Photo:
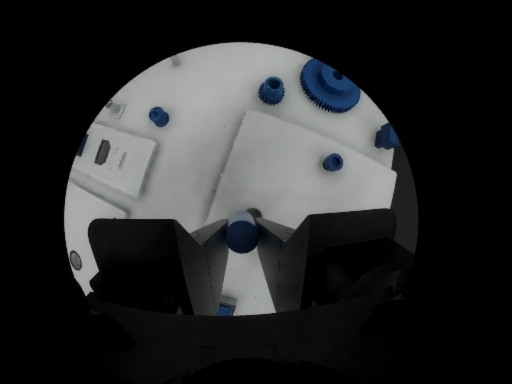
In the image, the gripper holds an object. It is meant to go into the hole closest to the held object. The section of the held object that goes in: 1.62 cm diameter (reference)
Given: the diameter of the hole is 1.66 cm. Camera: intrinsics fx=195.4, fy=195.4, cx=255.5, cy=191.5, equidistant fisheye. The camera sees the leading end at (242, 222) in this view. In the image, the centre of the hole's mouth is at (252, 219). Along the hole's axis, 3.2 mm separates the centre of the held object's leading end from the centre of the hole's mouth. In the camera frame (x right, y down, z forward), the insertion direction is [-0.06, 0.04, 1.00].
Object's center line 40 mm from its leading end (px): (241, 232)
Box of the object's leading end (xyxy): [231, 210, 253, 232]
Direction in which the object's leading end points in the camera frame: [-0.07, 0.01, 1.00]
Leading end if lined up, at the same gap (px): (252, 220)
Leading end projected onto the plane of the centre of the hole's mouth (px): (242, 221)
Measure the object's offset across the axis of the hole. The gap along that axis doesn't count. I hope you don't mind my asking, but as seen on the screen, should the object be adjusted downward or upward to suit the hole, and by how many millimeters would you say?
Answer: Upward, 1.4 mm
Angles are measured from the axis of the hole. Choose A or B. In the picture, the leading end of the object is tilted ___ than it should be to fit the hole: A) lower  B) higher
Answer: B
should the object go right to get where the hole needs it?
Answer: yes
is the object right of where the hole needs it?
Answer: no
